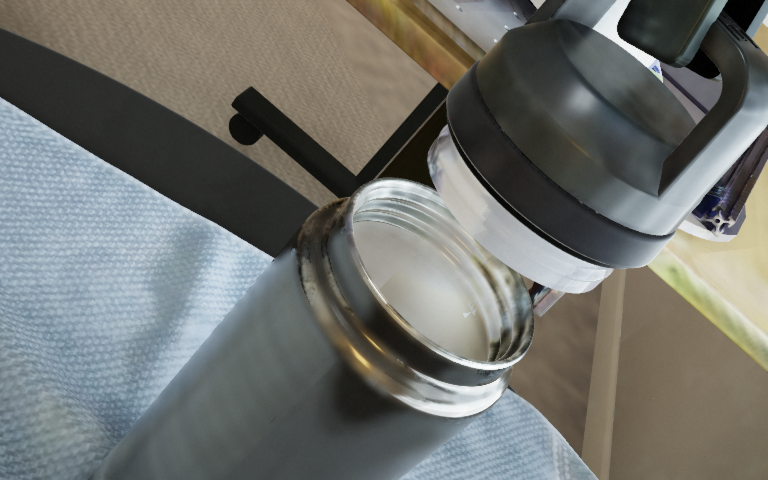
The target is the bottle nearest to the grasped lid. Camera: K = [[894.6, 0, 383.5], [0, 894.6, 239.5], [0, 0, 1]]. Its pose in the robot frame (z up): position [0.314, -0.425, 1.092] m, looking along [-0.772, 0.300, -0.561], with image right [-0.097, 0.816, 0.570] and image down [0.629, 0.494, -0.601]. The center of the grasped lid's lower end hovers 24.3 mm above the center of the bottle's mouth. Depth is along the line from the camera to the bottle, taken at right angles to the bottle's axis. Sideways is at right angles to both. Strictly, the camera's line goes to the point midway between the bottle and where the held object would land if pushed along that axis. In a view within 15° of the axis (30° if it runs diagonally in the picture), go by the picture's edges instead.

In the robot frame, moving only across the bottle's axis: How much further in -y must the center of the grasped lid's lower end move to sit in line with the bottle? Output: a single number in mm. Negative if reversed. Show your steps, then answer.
Move down in the image ≈ -2.6 mm, along [0.44, 0.90, 0.00]
Move away from the camera ≈ -14.0 mm, along [-0.90, 0.44, 0.00]
y: -2.6 × 0.9 + -14.0 × 0.44 = -8.5 mm
Answer: 8.5
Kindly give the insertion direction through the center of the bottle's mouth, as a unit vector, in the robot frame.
[0.00, 0.00, -1.00]
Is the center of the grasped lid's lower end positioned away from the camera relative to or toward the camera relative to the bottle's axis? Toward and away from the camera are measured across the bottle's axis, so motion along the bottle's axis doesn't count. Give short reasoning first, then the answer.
Leading end at [516, 210], bottle at [446, 266]
Gap along the axis ≈ 24.3 mm
Pushed straight in, it lands at [468, 256]
Its miss has a component of 22.9 px away from the camera
Scale that way ≈ 1.63 px/mm
Offset = 22.9 / 1.63 = 14.0 mm
Answer: Away
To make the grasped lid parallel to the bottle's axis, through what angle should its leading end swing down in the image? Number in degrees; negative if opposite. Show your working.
Leading end at [516, 210]
50 mm back along its center line: [624, 90]
If it were straight, that would be at [632, 101]
The difference has a component of 12.7 px up in the image
At about 3.54 px/mm, that's 12.7 / 3.54 = 3.6 mm
Its back end leans asin(3.6 / 50) = 4° that way, so its leading end points down in the image
Answer: -4
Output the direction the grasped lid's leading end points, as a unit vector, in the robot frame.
[0.07, 0.05, -1.00]
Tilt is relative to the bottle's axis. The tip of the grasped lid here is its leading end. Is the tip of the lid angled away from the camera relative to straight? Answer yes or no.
no
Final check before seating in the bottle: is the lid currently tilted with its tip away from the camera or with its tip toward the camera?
It is tilted with its tip 2° toward the camera.
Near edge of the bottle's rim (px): [397, 312]
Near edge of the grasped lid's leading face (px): [480, 245]
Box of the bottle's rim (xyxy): [353, 180, 531, 361]
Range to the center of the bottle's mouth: 28.4 cm
